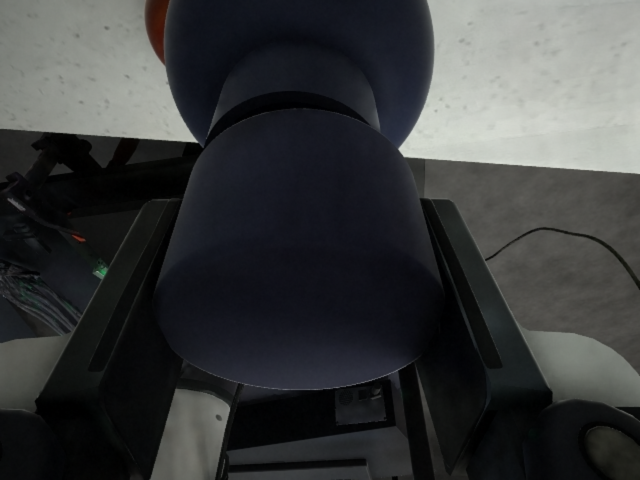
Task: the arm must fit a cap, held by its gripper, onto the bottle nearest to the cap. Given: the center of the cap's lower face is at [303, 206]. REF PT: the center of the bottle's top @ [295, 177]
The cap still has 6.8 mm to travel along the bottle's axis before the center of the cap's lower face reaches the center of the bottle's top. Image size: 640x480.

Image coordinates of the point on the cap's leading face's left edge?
[190, 201]

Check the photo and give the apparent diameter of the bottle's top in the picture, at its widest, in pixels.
185

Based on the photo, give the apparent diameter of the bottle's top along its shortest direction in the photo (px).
147

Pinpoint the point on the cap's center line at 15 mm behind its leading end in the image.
[302, 267]

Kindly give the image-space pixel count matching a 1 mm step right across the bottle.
5.0

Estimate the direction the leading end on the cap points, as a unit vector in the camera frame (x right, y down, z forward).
[-0.02, -0.74, 0.67]

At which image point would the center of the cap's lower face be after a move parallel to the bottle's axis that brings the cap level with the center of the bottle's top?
[304, 183]

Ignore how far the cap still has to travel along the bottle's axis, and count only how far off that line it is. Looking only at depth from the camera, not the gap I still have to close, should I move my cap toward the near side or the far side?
Toward the near side.

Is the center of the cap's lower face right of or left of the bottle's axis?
Right

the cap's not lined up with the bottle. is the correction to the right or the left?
to the left

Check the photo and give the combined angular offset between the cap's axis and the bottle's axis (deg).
1

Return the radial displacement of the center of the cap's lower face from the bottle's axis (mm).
2.5
